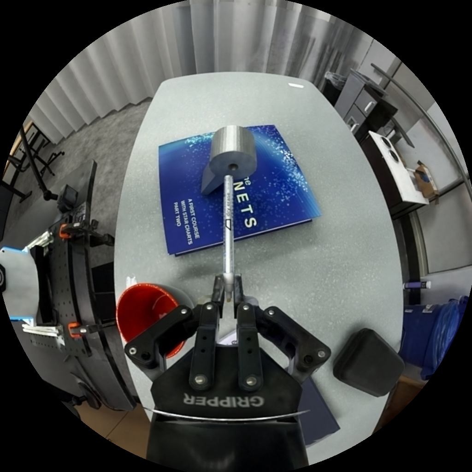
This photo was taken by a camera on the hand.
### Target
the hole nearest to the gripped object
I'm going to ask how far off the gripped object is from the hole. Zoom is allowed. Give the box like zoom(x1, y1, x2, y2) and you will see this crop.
zoom(200, 130, 300, 230)
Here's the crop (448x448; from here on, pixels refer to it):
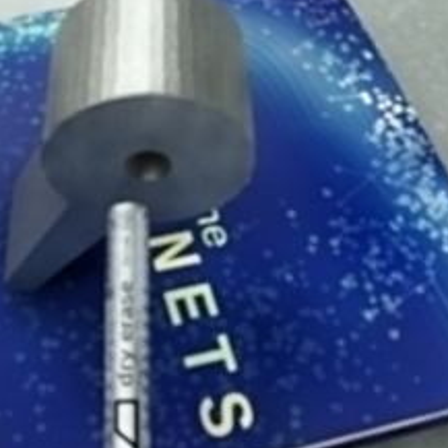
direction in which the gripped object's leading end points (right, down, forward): [-0.01, -0.99, 0.11]
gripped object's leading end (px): (128, 210)

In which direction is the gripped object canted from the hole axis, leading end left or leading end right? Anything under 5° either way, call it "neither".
neither
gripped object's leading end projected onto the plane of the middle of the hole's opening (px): (129, 166)
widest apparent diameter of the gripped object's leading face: 42 px
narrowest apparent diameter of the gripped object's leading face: 18 px
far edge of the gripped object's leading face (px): (128, 219)
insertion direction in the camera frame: [-0.01, -0.97, 0.25]
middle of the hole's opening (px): (148, 165)
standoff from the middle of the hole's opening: 13.5 mm

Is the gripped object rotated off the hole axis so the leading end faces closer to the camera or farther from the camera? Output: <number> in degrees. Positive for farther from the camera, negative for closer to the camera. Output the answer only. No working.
-7.8

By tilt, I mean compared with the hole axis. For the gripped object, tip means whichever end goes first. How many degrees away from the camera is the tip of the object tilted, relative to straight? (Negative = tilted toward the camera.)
-7.8°
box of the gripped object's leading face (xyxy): [107, 201, 149, 219]
